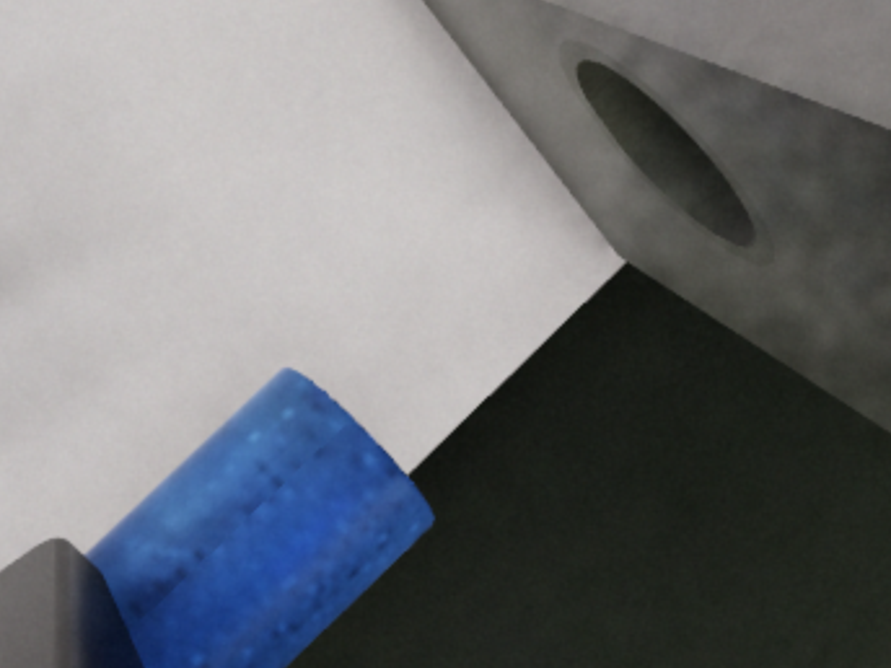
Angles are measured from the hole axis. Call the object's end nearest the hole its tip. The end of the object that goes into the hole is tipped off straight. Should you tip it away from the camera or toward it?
toward
